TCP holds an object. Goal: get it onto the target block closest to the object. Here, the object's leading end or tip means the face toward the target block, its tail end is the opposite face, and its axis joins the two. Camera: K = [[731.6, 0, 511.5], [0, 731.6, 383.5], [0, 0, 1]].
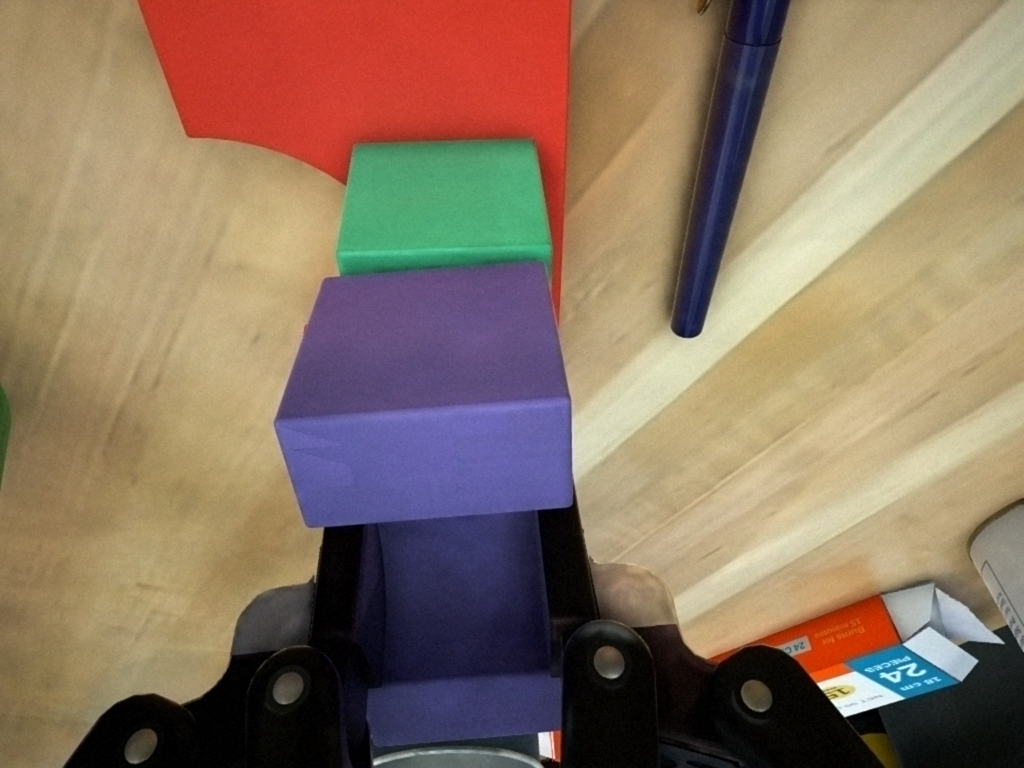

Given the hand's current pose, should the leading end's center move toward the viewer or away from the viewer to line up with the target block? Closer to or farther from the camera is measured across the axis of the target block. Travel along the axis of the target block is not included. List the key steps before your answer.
Leading end at (457, 442), target block at (459, 400)
Gap along the axis ≈ 9.7 mm
Pushed straight on, it lands at (457, 405)
Its miss has a component of 5.2 px away from the viewer
Scale that way ≈ 3.27 px/mm
Offset = 5.2 / 3.27 = 1.6 mm
Final answer: toward
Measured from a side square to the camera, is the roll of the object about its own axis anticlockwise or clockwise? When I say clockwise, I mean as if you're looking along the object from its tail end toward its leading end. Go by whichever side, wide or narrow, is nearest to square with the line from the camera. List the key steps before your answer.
Across its leading end, its midline runs from (362, 450) to (552, 434)
Square to the camera, that would run from (361, 443) to (551, 441)
So it's rolled about 6° anticlockwise
Final answer: anticlockwise
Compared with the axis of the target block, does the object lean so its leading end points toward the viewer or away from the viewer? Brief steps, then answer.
If it were straight, the object would be seen about 51° from end-on
It's seen about 39° from end-on
Its tail end leans 51 - 39 = 12° toward the viewer, so its leading end points away from the viewer
Final answer: away
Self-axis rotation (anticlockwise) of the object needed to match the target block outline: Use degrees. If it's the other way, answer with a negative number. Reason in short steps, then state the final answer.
Across its leading end, its midline runs from (362, 450) to (552, 434)
Matched to the target block, that would run from (361, 448) to (552, 436)
So it's rolled about 2° anticlockwise
Final answer: -2
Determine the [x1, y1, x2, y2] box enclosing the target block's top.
[330, 243, 555, 508]
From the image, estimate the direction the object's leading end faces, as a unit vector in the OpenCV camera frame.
[-0.06, -0.57, 0.82]
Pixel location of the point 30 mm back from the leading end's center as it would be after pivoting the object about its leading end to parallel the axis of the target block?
(457, 582)
